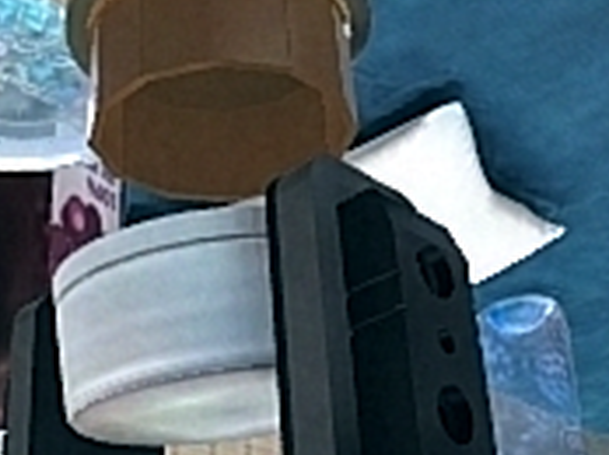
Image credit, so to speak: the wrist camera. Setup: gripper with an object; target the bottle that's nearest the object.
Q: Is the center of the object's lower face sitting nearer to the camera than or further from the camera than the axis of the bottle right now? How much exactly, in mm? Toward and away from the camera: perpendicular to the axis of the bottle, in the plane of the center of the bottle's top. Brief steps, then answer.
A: Leading end at (212, 270), bottle at (223, 137)
Gap along the axis ≈ 15.3 mm
Pushed straight on, it lands at (209, 166)
Its miss has a component of 28.3 px further from the camera
Scale that way ≈ 3.88 px/mm
Offset = 28.3 / 3.88 = 7.3 mm
So: Further, 7.3 mm
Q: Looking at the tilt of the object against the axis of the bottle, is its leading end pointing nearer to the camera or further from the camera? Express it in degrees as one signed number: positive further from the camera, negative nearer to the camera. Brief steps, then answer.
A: If it were straight, the object would be seen about 65° from end-on
It's seen about 70° from end-on
Its rear end leans 70 - 65 = 5° further from the camera, so its leading end points nearer to the camera
So: -5
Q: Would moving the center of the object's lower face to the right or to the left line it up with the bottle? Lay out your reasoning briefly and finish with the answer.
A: Leading end at (212, 270), bottle at (223, 137)
Gap along the axis ≈ 15.3 mm
Pushed straight on, it lands at (209, 166)
Its miss has a component of 14.9 px to the left
Scale that way ≈ 7.58 px/mm
Offset = 14.9 / 7.58 = 2.0 mm
So: Right
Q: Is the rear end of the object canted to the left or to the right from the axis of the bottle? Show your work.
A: Leading end at (212, 270)
10 mm back along its center line: (222, 344)
If it were straight, that would be at (214, 342)
The difference has a component of 7.9 px to the right
At about 8.04 px/mm, that's 7.9 / 8.04 = 1.0 mm
Its rear end leans asin(1.0 / 10) = 6° that way, so its leading end points to the left
So: Right
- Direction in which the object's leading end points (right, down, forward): [-0.11, -0.88, 0.47]
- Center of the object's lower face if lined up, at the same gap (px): (227, 244)
